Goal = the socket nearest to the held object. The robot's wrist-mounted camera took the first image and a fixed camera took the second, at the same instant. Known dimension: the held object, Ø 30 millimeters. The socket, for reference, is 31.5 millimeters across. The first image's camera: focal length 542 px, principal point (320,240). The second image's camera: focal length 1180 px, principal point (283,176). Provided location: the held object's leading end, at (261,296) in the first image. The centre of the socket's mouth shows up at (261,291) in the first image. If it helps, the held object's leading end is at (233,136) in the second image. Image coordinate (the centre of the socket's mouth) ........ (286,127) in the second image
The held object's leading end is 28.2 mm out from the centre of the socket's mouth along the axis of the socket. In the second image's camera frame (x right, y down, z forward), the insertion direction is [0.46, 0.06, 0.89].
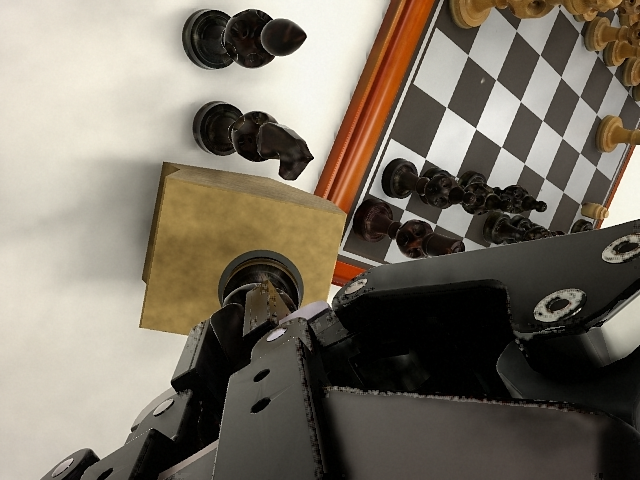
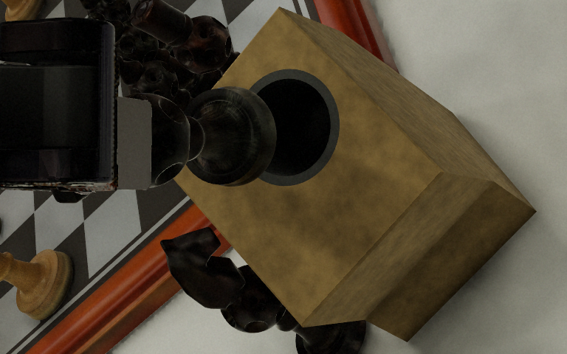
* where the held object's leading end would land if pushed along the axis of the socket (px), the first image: (260,277)
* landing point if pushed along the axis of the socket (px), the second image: (277,144)
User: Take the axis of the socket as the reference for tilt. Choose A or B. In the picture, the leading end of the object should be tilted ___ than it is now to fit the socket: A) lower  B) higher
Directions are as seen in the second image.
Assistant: A
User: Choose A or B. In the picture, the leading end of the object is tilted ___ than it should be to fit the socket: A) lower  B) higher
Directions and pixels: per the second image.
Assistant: B
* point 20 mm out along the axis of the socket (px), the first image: (262,305)
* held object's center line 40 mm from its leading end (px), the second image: (161,137)
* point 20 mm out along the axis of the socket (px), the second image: (256,121)
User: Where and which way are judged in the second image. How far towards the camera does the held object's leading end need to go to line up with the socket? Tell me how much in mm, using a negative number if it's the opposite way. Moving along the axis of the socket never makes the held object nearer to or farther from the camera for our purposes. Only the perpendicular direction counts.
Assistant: 2.0
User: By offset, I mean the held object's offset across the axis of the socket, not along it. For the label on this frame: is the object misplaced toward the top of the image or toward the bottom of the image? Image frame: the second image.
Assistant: Bottom
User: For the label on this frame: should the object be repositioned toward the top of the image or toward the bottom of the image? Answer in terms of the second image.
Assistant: Top
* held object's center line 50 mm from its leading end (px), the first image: (255,332)
